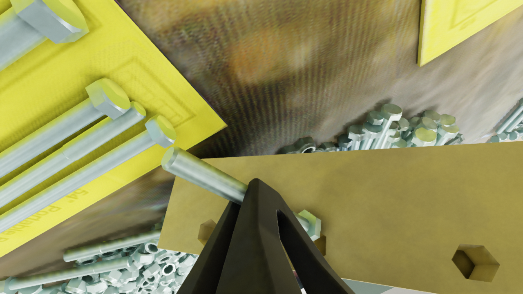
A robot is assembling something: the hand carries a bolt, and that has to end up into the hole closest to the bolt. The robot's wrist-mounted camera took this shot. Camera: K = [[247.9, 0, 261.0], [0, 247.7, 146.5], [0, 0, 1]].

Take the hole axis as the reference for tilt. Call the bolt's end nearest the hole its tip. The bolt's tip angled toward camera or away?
toward

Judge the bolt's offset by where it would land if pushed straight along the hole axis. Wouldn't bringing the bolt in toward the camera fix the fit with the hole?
Yes

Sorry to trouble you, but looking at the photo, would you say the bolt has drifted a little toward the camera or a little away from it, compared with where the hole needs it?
away

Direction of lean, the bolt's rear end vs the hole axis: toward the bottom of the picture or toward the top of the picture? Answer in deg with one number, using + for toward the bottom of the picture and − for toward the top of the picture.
-2.8

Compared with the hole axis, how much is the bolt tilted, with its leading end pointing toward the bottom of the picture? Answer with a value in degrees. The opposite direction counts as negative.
2.8

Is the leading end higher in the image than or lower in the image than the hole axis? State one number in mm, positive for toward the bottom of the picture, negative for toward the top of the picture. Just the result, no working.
-6

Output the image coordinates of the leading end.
(309,228)

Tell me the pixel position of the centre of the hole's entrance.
(310,244)

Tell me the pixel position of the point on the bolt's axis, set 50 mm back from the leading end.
(231,189)

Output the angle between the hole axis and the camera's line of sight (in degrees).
15.6°

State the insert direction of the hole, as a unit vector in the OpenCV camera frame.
[0.43, 0.40, 0.81]

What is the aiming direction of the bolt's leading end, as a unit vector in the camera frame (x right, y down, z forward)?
[0.65, 0.47, 0.60]

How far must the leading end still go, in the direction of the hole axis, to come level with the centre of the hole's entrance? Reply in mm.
3 mm

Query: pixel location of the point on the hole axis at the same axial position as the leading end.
(309,243)

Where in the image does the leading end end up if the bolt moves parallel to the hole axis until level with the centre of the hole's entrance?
(310,229)

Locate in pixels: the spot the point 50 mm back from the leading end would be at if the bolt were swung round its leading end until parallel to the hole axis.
(263,207)

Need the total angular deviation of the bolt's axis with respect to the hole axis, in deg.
18.2°
